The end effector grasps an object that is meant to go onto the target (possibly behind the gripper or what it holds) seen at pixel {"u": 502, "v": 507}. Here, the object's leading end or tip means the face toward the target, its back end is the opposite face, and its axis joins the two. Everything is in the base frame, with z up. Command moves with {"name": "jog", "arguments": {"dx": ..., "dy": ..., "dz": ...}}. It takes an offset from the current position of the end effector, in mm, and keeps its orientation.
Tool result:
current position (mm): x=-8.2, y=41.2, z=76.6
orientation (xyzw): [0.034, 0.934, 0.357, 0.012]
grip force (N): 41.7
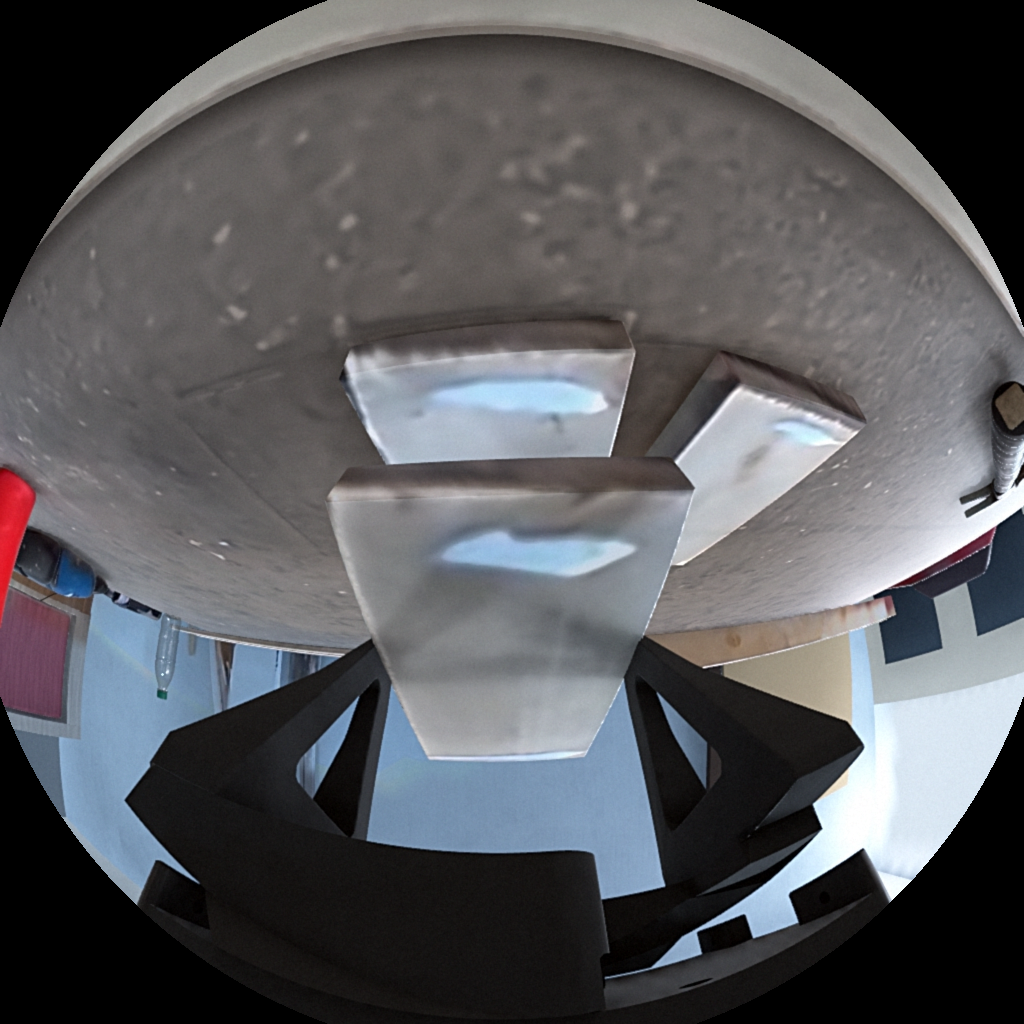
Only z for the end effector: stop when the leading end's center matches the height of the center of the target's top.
{"name": "jog", "arguments": {"dx": 0.0, "dy": 0.0, "dz": -60.4}}
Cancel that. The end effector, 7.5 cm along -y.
{"name": "jog", "arguments": {"dx": 0.0, "dy": -75.0, "dz": 0.0}}
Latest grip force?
41.7 N
